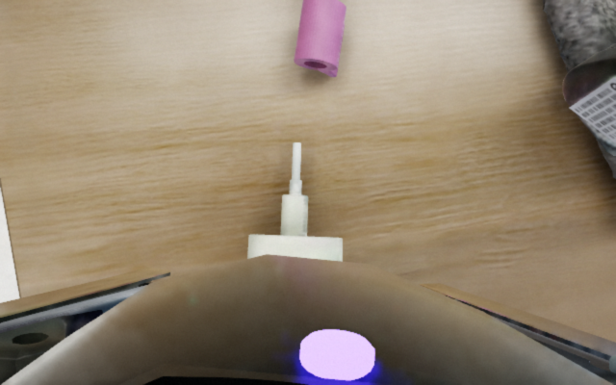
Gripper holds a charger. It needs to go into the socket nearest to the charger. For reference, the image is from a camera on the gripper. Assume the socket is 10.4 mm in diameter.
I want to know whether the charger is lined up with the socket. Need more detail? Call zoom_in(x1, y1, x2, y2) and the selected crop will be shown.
zoom_in(230, 10, 450, 230)
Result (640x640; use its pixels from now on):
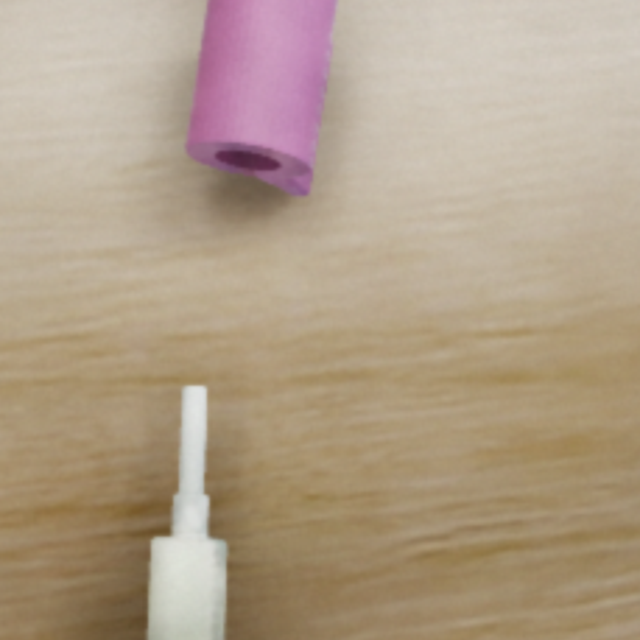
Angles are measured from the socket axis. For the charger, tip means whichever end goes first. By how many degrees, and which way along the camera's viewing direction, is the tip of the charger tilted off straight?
15.1° away from the camera
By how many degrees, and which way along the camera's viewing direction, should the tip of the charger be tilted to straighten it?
15.1° toward the camera
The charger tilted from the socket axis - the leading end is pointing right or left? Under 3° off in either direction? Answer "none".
Left
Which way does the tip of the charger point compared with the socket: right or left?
Left
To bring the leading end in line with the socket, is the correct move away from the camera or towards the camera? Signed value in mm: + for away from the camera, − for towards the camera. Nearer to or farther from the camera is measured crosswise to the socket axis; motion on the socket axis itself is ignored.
2
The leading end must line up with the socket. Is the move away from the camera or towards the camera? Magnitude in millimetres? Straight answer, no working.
Away, 2 mm
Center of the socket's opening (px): (247, 160)
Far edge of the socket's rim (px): (246, 168)
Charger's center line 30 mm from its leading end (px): (186, 584)
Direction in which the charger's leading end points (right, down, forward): [0.03, -0.98, 0.20]
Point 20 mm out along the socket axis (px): (227, 291)
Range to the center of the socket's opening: 19.4 cm
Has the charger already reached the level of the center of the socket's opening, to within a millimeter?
No
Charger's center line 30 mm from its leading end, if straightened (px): (165, 584)
